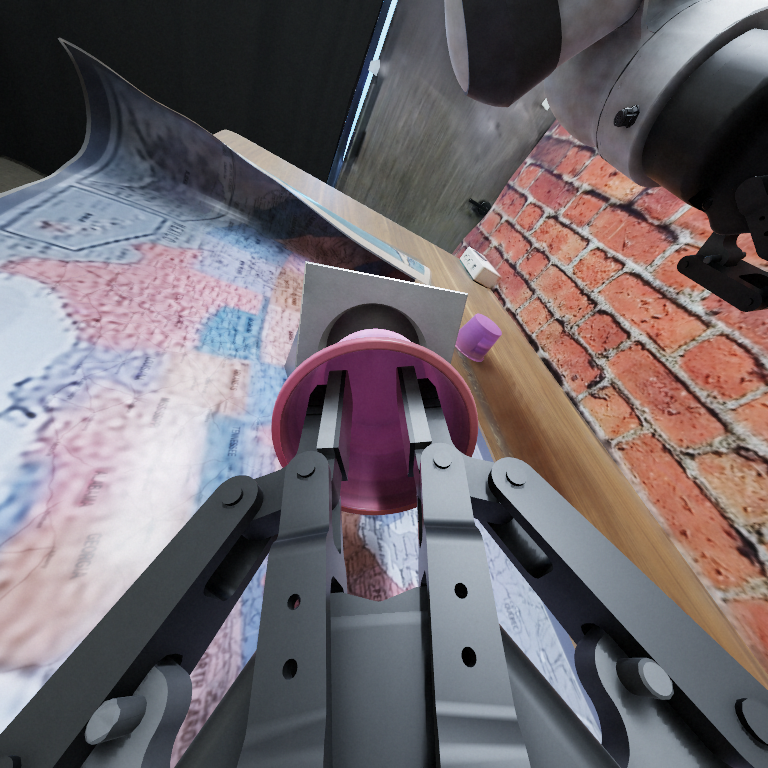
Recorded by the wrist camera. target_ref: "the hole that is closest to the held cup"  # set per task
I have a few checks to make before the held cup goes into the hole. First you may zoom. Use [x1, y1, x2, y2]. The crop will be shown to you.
[220, 230, 460, 470]
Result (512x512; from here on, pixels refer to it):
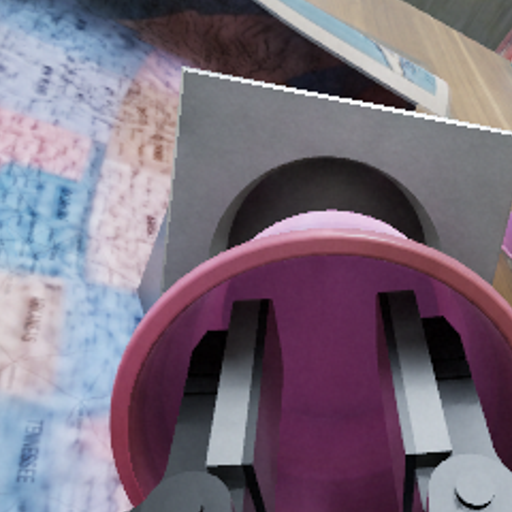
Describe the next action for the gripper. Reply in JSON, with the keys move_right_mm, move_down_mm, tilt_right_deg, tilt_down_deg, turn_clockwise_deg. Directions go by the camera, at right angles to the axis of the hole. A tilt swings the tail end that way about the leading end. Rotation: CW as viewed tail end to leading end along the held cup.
{"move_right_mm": -1.1, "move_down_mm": -6.6, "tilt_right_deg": 0, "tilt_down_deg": -7, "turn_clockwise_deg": 0}
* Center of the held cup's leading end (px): [331, 323]
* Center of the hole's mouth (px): [326, 279]
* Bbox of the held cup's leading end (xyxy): [216, 210, 444, 420]
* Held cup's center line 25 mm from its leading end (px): [331, 370]
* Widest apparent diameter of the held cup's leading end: 228 px
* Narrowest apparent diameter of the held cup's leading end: 210 px
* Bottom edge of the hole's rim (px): [327, 390]
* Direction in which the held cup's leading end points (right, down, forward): [-0.03, -0.39, 0.92]
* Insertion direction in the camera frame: [-0.03, -0.27, 0.96]
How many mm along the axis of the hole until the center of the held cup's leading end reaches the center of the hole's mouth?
Can't tell exactly from nearly end-on: roughly 11 to 29 mm. A side view would help.
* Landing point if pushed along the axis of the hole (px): [331, 302]
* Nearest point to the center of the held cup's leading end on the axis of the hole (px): [326, 297]
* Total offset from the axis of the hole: 6.7 mm
